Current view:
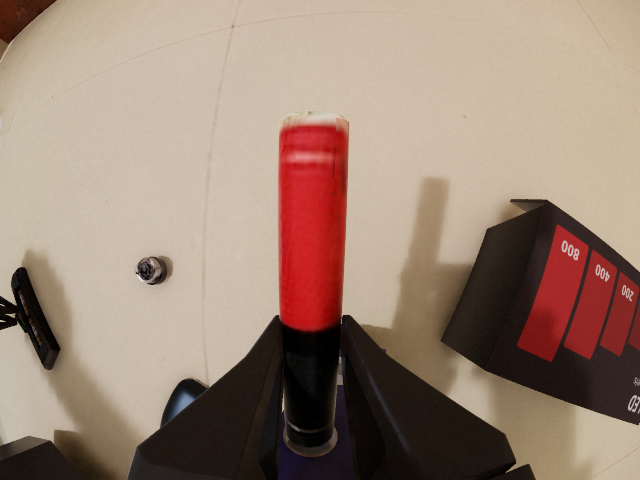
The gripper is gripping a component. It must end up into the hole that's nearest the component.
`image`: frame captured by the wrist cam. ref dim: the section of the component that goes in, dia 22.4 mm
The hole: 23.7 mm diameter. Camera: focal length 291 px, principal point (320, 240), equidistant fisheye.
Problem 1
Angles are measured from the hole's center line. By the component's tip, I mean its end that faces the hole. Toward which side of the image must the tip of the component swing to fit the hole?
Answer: Left
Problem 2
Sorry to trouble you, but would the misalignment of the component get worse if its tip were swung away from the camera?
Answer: No
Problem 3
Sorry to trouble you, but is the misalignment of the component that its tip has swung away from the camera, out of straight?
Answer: No
